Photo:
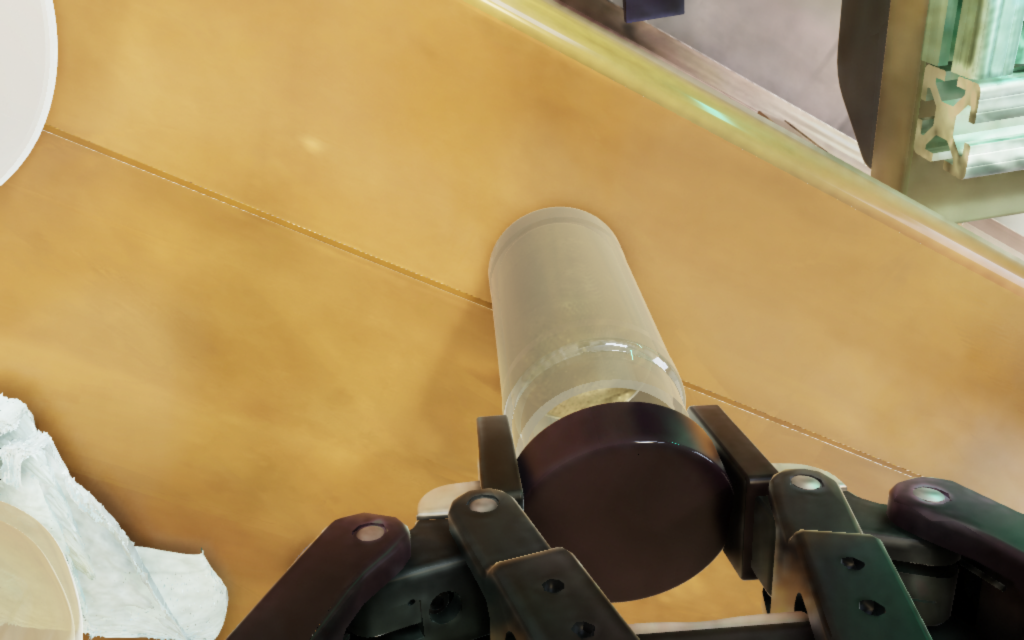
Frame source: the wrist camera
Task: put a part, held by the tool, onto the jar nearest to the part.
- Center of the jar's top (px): (605, 452)
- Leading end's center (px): (613, 485)
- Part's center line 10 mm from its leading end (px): (623, 521)
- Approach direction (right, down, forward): [-0.08, -0.52, 0.85]
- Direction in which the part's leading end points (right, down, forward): [-0.08, -0.52, 0.85]
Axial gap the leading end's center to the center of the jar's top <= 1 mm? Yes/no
No
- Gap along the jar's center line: 7.3 mm
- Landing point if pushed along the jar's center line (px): (606, 461)
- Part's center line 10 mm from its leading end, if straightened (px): (623, 522)
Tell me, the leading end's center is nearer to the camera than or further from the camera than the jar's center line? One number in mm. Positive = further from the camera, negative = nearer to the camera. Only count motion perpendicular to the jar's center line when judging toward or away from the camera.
2.7
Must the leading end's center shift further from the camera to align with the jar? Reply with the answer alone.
No
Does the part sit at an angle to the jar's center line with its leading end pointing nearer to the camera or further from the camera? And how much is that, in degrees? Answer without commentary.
0 degrees
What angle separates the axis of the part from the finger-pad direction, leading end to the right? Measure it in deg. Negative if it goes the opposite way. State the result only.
0
